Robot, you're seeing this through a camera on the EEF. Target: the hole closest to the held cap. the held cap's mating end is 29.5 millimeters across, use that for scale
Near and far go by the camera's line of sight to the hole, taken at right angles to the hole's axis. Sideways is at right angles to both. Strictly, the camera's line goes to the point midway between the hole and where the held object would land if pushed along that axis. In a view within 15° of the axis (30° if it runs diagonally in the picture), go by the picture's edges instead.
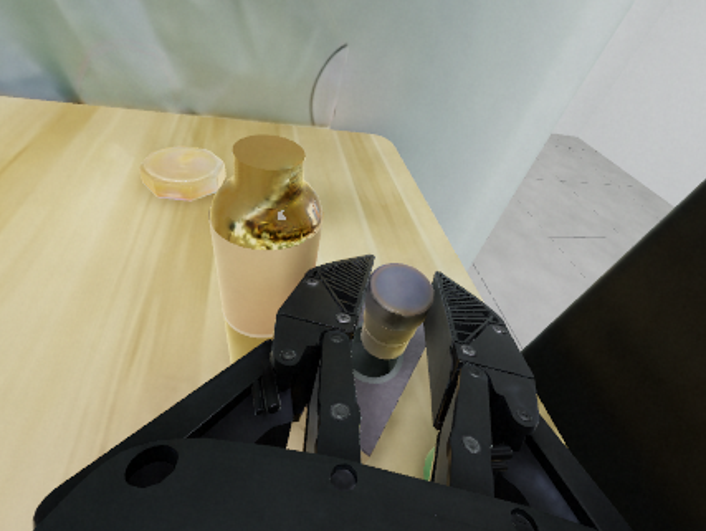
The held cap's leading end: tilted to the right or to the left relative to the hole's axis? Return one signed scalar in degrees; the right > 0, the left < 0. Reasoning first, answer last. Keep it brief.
Leading end at [384, 337]
30 mm back along its center line: [394, 305]
If it were straight, that would be at [398, 307]
The difference has a component of 3.9 px to the left
At about 1.97 px/mm, that's 3.9 / 1.97 = 2.0 mm
Its top leans asin(2.0 / 30) = 4° that way, so its leading end points to the right
Final answer: 4
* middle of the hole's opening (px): [372, 349]
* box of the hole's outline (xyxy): [345, 325, 398, 377]
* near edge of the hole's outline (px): [360, 374]
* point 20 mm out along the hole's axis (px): [379, 332]
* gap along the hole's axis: 16.7 mm
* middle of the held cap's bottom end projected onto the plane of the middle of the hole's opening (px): [377, 351]
